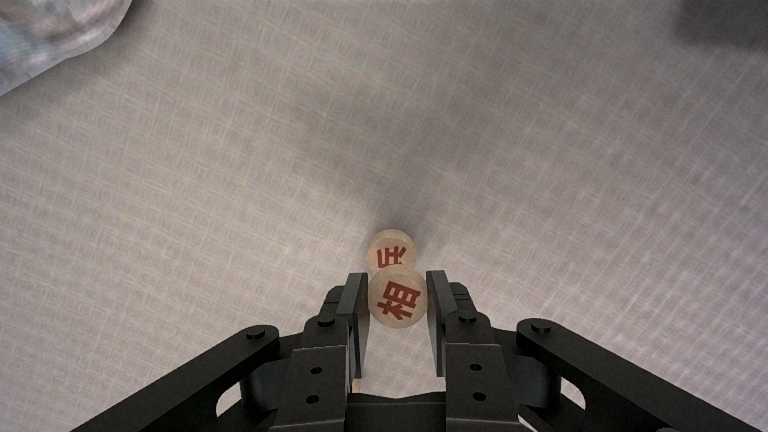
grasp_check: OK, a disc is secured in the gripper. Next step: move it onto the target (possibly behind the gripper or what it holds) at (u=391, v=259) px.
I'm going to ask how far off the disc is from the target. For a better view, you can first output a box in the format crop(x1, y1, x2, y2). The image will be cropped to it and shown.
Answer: crop(340, 210, 470, 340)
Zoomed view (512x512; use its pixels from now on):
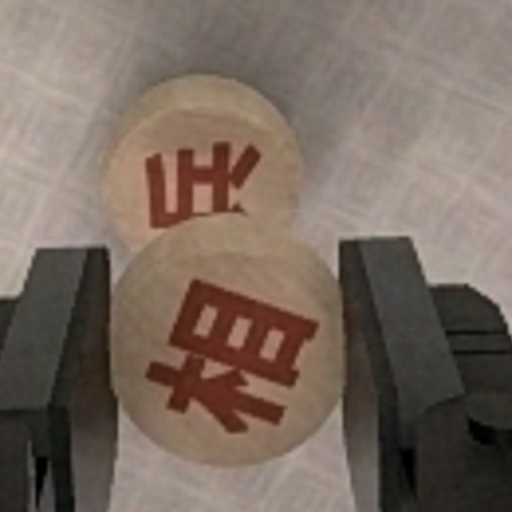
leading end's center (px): [227, 317]
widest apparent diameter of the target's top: 193 px
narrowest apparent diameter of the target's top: 174 px
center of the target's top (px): [202, 195]
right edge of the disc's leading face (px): [342, 315]
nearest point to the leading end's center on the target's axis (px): [203, 317]
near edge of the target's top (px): [199, 105]

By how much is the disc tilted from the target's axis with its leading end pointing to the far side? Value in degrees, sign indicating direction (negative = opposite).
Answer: 7
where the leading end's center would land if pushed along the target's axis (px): [222, 195]

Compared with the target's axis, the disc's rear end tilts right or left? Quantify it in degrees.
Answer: 1° left
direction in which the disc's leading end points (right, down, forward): [0.03, -0.22, 0.98]
